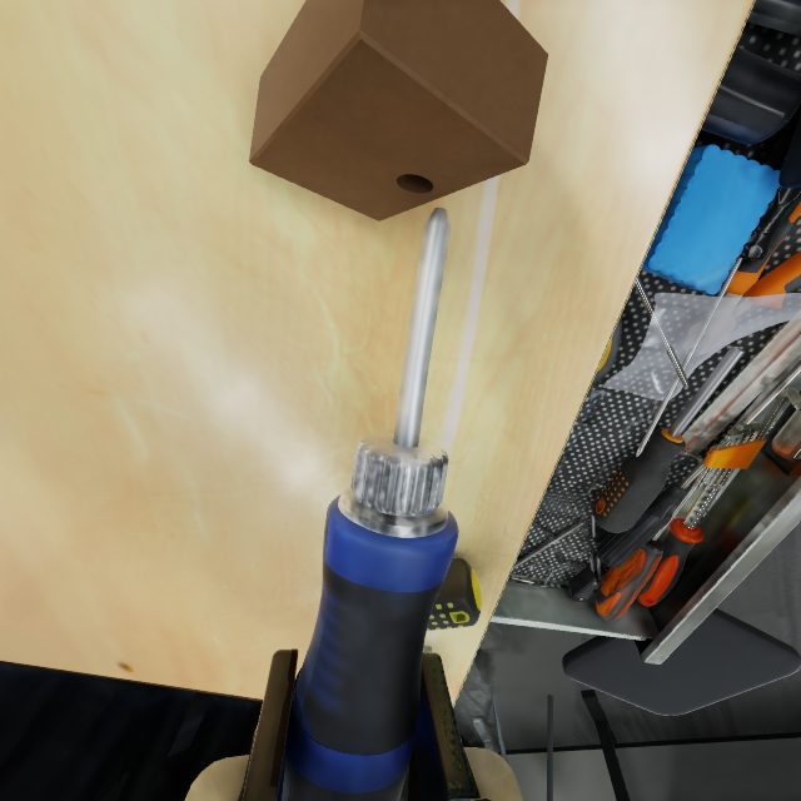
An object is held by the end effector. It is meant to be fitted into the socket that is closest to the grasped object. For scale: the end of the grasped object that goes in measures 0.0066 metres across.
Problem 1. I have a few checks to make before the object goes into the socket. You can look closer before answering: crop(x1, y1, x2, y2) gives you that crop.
crop(340, 160, 550, 370)
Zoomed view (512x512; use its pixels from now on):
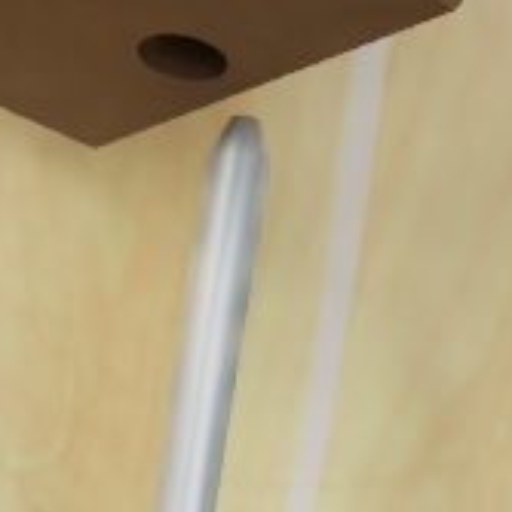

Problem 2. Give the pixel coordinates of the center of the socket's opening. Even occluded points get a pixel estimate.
(182, 58)

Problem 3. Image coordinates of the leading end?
(246, 120)

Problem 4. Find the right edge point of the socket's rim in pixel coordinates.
(227, 66)

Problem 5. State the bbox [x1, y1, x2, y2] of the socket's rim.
[137, 34, 227, 80]

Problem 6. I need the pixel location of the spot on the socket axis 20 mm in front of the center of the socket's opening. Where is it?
(147, 267)

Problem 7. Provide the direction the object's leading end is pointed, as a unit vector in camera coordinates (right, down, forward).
[0.17, -0.98, -0.14]

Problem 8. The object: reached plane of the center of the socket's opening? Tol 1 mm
no

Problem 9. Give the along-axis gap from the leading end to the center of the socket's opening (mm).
5

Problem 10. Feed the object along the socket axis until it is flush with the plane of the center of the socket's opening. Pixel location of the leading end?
(255, 70)

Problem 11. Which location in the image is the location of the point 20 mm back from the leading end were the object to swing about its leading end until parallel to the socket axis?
(211, 328)

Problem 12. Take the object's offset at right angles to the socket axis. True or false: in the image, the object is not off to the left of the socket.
True

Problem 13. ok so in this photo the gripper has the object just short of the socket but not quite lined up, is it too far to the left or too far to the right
too far to the right

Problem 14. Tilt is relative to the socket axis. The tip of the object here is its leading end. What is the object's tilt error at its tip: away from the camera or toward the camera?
The tip is off by 4° toward the camera.
